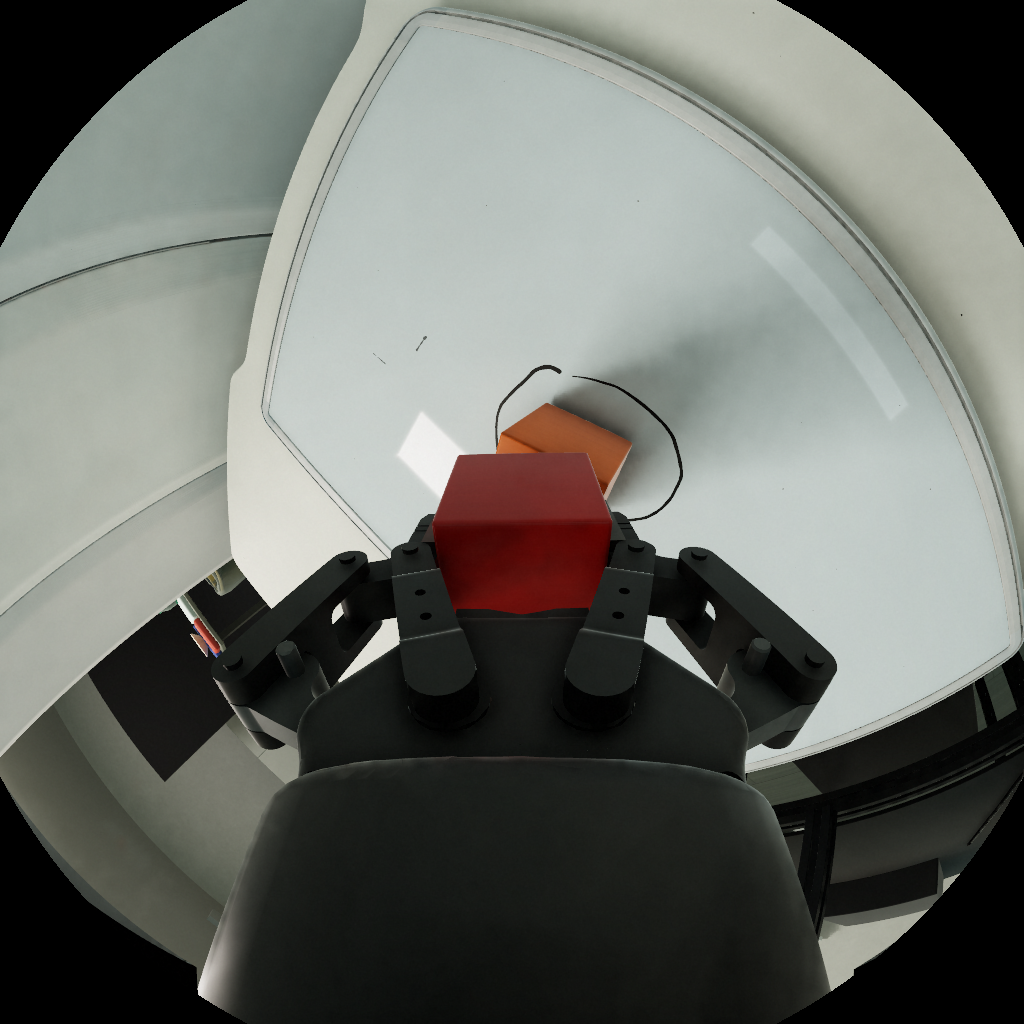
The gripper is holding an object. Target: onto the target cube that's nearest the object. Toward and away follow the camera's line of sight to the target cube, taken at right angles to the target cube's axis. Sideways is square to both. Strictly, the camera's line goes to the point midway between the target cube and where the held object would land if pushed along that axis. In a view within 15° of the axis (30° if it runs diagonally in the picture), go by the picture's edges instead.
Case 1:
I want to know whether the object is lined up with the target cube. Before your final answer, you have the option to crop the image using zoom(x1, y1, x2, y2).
zoom(310, 330, 660, 680)
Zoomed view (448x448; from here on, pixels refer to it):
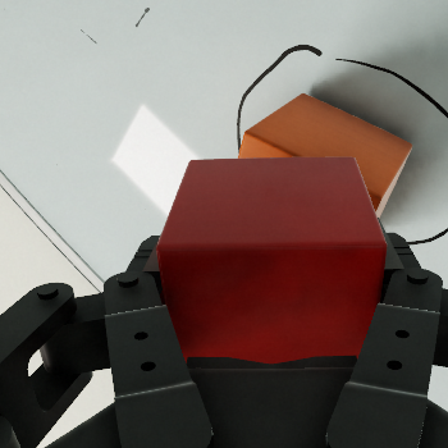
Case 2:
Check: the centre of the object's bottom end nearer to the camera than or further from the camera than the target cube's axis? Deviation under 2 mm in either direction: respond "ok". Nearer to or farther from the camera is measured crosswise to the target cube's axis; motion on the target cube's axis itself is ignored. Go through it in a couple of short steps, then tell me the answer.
Leading end at [273, 228], target cube at [289, 222]
Gap along the axis ≈ 12.8 mm
Pushed straight on, it lands at [290, 211]
Its miss has a component of 8.8 px nearer to the camera
Scale that way ≈ 2.33 px/mm
Offset = 8.8 / 2.33 = 3.8 mm
Answer: nearer
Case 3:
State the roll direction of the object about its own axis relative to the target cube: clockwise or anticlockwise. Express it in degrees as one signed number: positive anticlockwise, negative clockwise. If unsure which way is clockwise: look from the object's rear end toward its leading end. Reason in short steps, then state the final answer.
Across its leading end, its midline runs from [195, 230] to [351, 227]
Matched to the target cube, that would run from [197, 209] to [346, 248]
So it's rolled about 18° anticlockwise
Answer: 18
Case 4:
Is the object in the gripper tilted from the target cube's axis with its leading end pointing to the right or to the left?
left
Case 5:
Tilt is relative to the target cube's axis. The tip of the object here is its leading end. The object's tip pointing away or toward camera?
away
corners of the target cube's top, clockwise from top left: [243, 130], [381, 198], [329, 305], [215, 242]
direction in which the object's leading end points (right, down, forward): [0.03, -0.51, 0.86]
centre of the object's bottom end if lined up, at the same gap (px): [273, 240]
